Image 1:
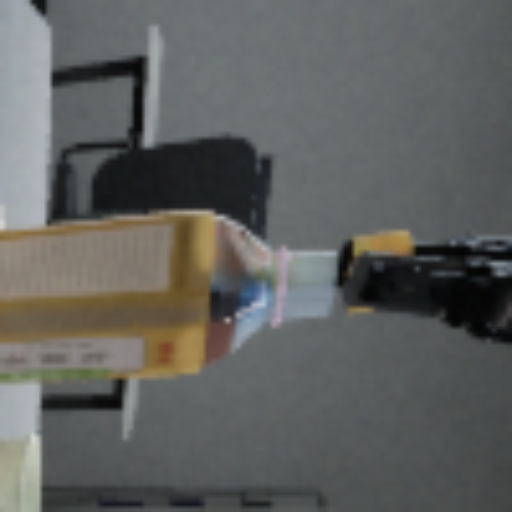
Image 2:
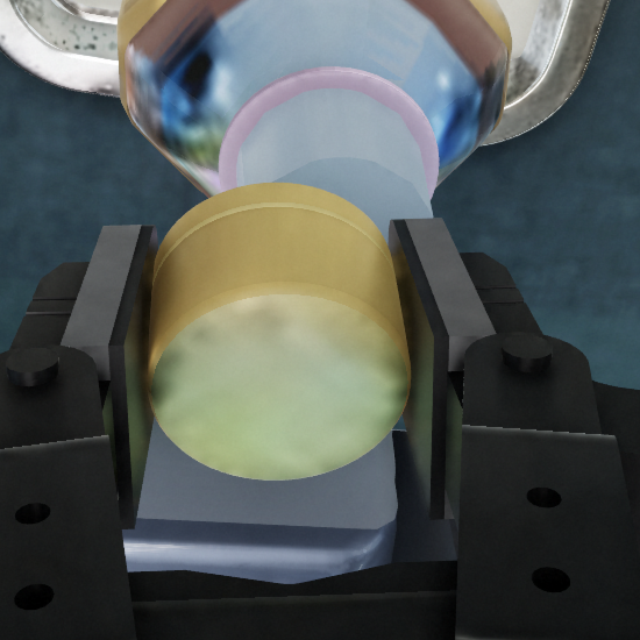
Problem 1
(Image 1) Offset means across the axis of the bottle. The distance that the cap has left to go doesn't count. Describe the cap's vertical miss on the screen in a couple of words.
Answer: Too far up
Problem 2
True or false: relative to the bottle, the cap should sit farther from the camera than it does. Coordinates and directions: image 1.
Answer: False
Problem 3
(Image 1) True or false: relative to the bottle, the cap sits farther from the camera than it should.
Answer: True
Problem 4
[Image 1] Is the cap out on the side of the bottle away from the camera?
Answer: Yes
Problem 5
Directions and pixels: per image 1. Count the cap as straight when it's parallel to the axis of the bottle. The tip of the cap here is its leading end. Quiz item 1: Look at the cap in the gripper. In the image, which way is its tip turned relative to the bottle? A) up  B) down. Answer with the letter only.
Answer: B
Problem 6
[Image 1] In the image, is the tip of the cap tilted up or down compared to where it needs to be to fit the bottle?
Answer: down
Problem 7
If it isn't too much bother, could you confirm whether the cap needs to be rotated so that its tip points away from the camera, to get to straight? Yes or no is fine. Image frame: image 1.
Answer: No
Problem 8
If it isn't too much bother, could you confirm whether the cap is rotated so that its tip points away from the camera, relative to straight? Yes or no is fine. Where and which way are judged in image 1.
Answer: Yes
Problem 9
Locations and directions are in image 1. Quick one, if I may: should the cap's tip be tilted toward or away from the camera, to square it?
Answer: Toward
